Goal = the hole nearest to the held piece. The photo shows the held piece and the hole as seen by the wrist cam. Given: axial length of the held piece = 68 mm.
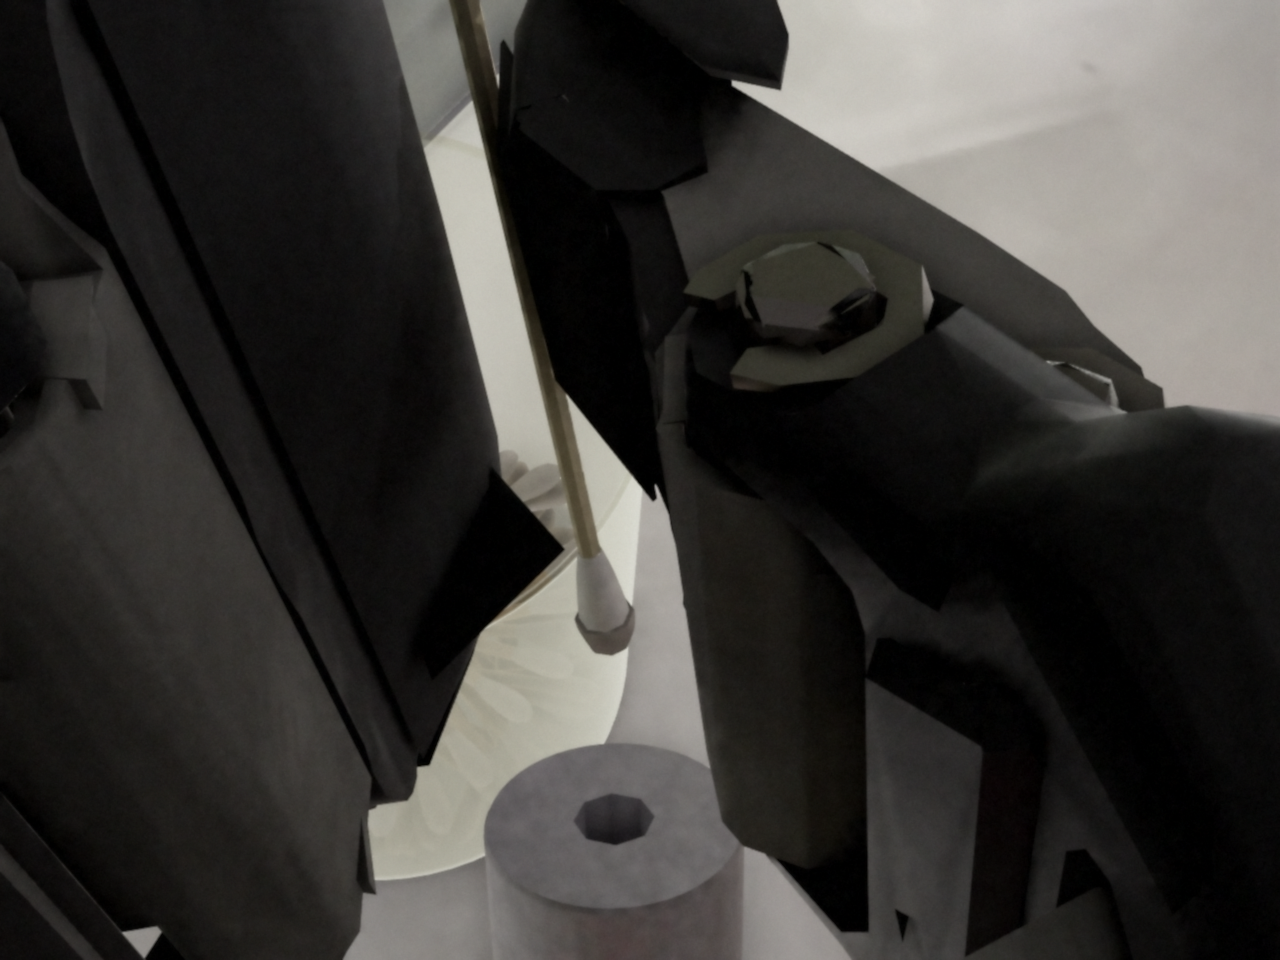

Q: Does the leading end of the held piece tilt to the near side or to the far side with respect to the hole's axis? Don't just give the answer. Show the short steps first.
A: If it were straight, the held piece would be seen about 59° from end-on
It's seen about 44° from end-on
Its back end leans 59 - 44 = 15° to the near side, so its leading end points to the far side
Answer: far side
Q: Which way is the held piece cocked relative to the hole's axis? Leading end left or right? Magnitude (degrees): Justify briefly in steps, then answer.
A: Leading end at [611, 647]
50 mm back along its center line: [507, 186]
If it were straight, that would be at [595, 123]
The difference has a component of 85.7 px left
At about 12.86 px/mm, that's 85.7 / 12.86 = 6.7 mm
Its back end leans asin(6.7 / 50) = 8° that way, so its leading end points right
Answer: right, 8°
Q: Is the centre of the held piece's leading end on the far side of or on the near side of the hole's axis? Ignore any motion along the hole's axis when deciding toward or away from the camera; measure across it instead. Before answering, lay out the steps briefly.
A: Leading end at [611, 647], hole at [614, 818]
Gap along the axis ≈ 24.0 mm
Pushed straight in, it lands at [617, 844]
Its miss has a component of 25.6 px to the near side
Scale that way ≈ 6.12 px/mm
Offset = 25.6 / 6.12 = 4.2 mm
Answer: near side
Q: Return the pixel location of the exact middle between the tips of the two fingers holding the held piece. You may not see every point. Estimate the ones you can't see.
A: [485, 77]
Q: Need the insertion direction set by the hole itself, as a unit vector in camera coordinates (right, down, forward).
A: [0.02, 0.91, 0.41]
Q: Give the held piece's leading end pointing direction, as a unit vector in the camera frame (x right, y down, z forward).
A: [0.14, 0.76, 0.64]
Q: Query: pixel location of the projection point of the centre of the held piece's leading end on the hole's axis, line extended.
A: [607, 625]
